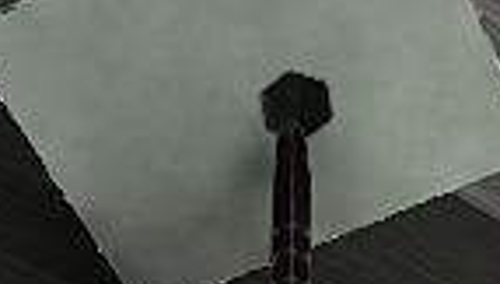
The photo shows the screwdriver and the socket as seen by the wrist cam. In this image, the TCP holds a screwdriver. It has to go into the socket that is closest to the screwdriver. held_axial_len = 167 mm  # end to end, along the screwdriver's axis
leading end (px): (293, 121)
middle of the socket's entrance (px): (296, 106)
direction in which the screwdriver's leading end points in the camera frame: [0.00, -0.70, 0.71]
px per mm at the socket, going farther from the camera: 6.0
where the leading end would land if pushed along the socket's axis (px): (292, 115)

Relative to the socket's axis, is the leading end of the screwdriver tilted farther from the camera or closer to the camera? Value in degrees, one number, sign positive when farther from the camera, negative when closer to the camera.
-13

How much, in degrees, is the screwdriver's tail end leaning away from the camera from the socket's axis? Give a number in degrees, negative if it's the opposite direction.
13

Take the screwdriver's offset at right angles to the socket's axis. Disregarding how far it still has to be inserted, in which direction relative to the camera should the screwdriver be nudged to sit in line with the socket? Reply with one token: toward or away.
toward

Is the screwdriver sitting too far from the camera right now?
Yes

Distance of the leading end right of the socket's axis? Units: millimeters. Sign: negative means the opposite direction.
-1
